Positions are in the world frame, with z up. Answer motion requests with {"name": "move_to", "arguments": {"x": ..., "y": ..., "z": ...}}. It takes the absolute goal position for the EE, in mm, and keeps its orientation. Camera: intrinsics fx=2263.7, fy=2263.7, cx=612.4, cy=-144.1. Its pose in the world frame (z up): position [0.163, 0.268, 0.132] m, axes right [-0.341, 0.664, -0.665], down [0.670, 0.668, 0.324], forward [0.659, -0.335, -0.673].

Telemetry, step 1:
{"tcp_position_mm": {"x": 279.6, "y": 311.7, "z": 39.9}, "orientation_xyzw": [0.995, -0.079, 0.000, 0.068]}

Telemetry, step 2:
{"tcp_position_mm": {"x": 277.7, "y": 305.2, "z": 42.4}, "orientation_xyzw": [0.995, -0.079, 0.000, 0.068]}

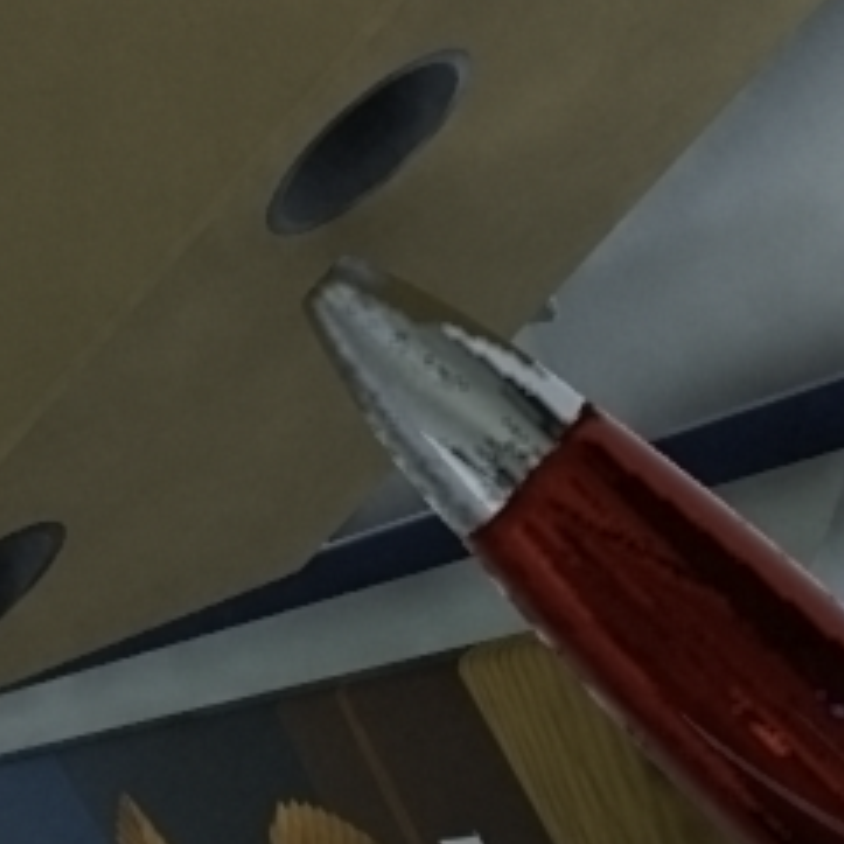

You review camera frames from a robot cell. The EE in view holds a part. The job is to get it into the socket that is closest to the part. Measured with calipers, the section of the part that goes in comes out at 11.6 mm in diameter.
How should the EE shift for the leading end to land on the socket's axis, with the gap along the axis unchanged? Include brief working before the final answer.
Now at {"x": 277.7, "y": 305.2, "z": 42.4}
Move by {"x": -4.4, "y": 0.0, "z": -5.2}
x: 277.7 - 4.4 = 273.3
y: 305.2 + 0.0 = 305.2
z: 42.4 - 5.2 = 37.2
Final answer: {"name": "move_to", "arguments": {"x": 273.3, "y": 305.2, "z": 37.2}}

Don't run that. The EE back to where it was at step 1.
{"name": "move_to", "arguments": {"x": 279.6, "y": 311.7, "z": 39.9}}

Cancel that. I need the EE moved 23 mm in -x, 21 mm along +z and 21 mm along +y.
{"name": "move_to", "arguments": {"x": 254.7, "y": 326.2, "z": 63.4}}

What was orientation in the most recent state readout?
[0.995, -0.079, 0.000, 0.068]
